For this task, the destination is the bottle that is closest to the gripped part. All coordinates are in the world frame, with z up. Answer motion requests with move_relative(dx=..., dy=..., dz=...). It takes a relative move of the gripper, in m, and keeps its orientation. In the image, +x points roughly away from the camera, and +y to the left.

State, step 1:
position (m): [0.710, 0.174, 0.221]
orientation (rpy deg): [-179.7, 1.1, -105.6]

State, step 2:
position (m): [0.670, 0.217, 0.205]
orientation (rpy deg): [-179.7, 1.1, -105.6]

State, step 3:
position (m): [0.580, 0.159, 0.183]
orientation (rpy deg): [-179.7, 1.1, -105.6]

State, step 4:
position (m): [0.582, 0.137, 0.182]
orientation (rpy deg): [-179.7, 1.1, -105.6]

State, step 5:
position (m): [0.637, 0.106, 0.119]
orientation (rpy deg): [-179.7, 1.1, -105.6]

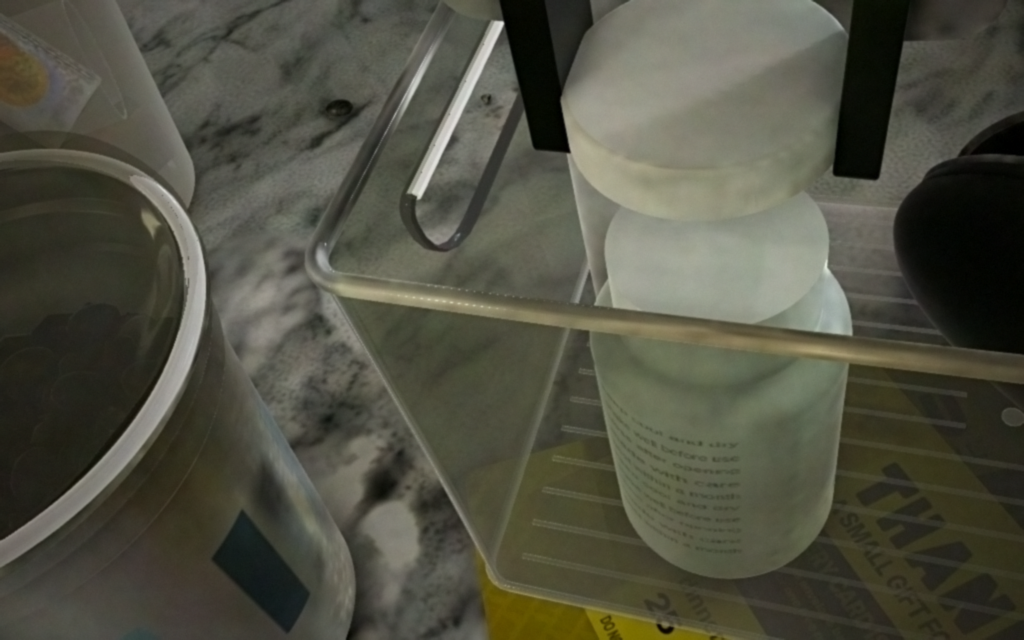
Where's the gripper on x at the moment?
0.637
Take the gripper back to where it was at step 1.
move_relative(dx=0.073, dy=0.068, dz=0.102)
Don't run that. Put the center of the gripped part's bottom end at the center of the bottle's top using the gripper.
move_relative(dx=-0.005, dy=0.000, dz=-0.025)
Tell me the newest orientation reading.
[-179.7, 1.1, -105.6]
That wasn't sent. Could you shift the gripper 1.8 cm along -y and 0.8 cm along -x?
move_relative(dx=-0.008, dy=-0.018, dz=0.000)
